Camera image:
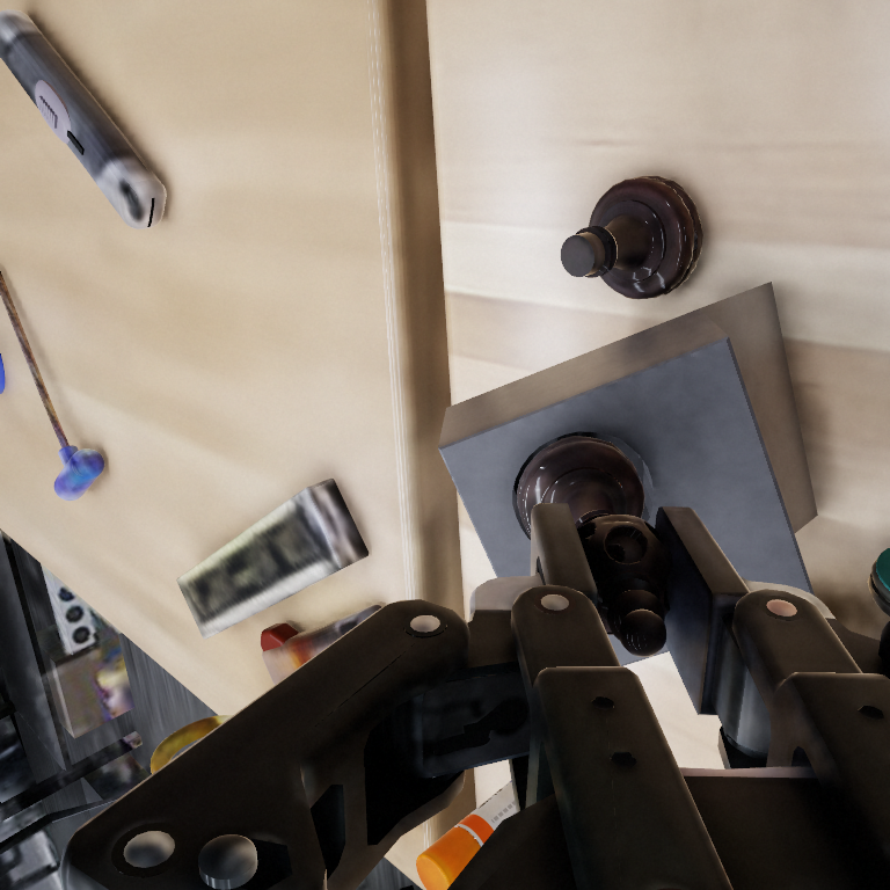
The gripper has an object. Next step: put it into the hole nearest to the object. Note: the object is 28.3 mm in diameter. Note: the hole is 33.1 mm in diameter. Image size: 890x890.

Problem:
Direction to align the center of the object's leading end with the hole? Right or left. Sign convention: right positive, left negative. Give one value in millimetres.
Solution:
1.0
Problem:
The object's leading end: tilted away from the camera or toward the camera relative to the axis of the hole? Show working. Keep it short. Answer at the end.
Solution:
If it were straight, the object would be seen about 23° from end-on
It's seen about 22° from end-on
Its tail end leans 23 - 22 = 1° toward the camera, so its leading end points away from the camera
=> Away
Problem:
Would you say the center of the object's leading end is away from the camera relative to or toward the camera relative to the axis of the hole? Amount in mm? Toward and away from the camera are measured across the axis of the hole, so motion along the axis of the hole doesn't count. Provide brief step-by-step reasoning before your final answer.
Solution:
Leading end at (577, 493), hole at (582, 497)
Gap along the axis ≈ 4.6 mm
Pushed straight in, it lands at (575, 485)
Its miss has a component of 13.0 px toward the camera
Scale that way ≈ 3.89 px/mm
Offset = 13.0 / 3.89 = 3.3 mm
=> 3.3 mm toward
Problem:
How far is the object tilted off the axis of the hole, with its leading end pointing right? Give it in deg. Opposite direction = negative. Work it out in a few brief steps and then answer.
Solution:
Leading end at (577, 493)
50 mm back along its center line: (626, 587)
If it were straight, that would be at (599, 602)
The difference has a component of 29.4 px right
At about 5.71 px/mm, that's 29.4 / 5.71 = 5.1 mm
Its tail end leans asin(5.1 / 50) = 6° that way, so its leading end points left
=> -6
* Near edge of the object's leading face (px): (564, 435)
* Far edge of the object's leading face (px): (589, 548)
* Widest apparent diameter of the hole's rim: 142 px
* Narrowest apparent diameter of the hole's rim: 128 px
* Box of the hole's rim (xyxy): [512, 431, 653, 561]
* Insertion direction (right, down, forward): [0.06, -0.34, 0.94]
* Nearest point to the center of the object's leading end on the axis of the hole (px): (584, 505)
